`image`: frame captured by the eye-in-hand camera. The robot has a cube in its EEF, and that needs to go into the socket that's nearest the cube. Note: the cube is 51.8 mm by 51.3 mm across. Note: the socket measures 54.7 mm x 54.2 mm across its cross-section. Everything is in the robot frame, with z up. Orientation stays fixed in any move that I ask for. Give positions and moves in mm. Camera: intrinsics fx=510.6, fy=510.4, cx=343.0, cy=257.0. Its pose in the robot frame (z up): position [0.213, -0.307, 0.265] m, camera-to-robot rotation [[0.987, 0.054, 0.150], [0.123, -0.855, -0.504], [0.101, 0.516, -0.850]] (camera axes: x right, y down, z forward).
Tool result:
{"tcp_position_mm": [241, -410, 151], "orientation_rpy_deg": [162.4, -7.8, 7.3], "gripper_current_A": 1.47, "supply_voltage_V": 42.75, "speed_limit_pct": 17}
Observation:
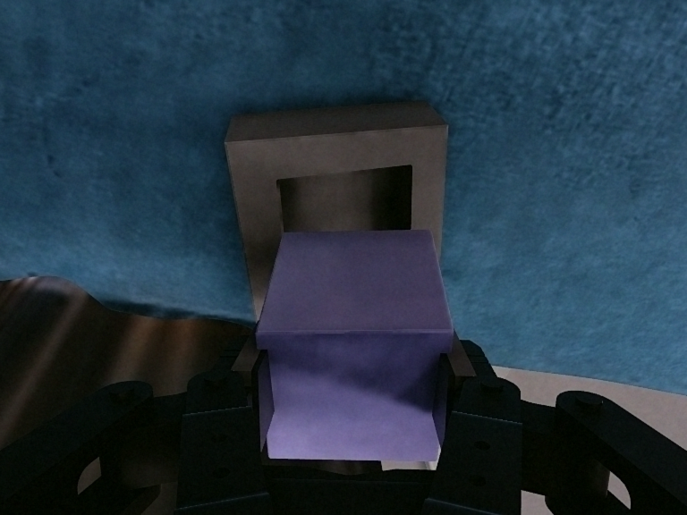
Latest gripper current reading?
1.47 A
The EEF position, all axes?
[241, -410, 151]
